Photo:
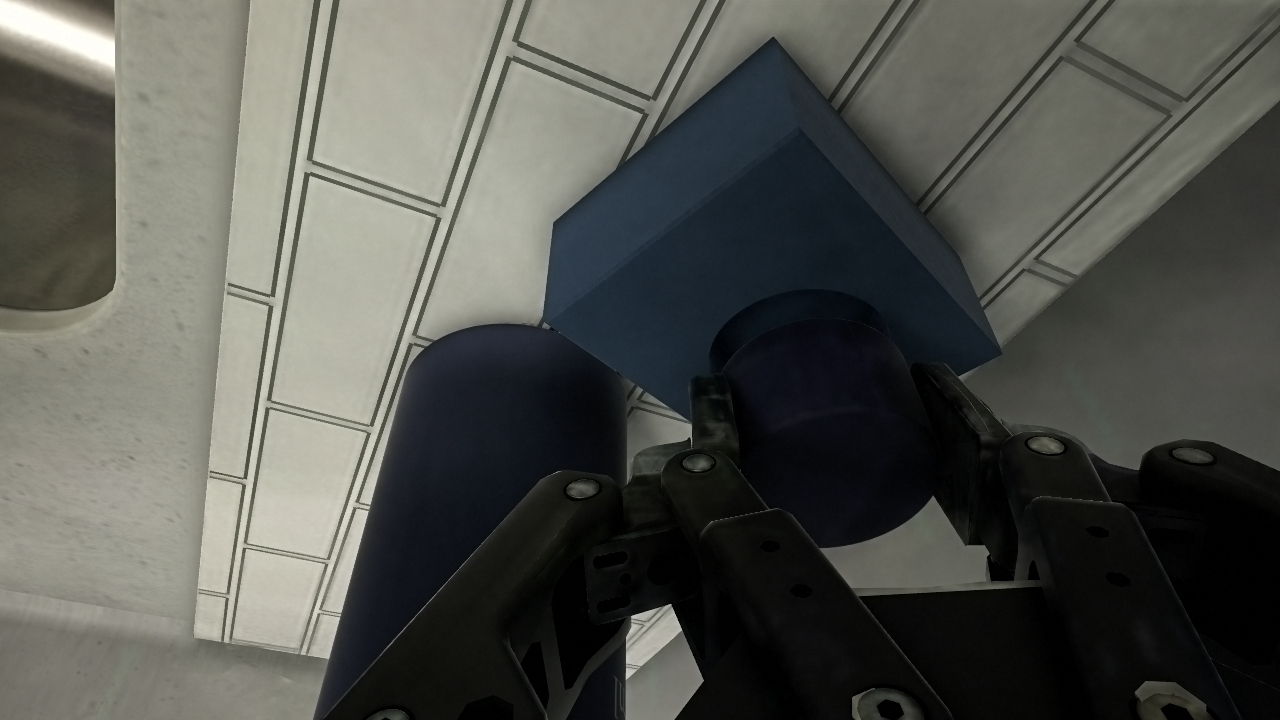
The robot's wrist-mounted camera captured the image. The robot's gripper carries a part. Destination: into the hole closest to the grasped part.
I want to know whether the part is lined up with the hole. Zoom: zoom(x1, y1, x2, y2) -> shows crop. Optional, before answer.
zoom(580, 140, 1000, 560)
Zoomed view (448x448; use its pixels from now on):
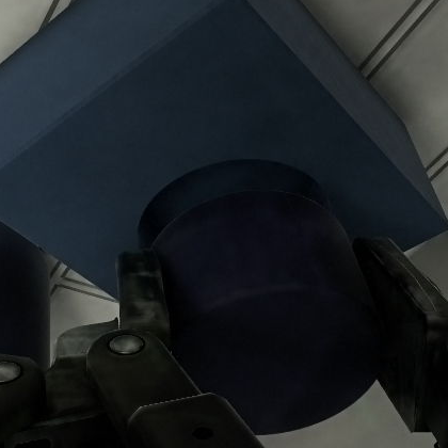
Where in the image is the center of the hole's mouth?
(233, 231)
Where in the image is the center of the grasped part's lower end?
(244, 267)
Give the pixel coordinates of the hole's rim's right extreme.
(331, 211)
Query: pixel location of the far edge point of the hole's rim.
(245, 289)
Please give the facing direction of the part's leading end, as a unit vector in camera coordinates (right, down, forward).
[-0.01, -0.66, 0.75]
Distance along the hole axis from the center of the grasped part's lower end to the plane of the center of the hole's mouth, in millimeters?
15.8 mm
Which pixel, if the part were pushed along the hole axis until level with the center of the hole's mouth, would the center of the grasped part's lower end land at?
(233, 213)
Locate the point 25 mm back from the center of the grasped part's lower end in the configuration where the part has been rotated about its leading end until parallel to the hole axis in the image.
(265, 368)
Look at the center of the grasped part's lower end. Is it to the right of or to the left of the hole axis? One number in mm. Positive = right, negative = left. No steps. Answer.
0.8
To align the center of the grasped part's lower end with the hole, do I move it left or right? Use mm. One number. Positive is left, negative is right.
0.8
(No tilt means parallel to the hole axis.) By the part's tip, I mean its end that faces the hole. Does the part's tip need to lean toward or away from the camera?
It needs to lean toward the camera.
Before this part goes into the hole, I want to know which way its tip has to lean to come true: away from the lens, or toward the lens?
Toward the lens
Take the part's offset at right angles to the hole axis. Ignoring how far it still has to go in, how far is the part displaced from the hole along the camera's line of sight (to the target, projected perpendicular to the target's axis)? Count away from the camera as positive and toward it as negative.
-5.6 mm
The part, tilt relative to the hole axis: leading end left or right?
Left
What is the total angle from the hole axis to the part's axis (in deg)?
6°
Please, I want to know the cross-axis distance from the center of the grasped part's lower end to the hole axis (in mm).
5.6 mm
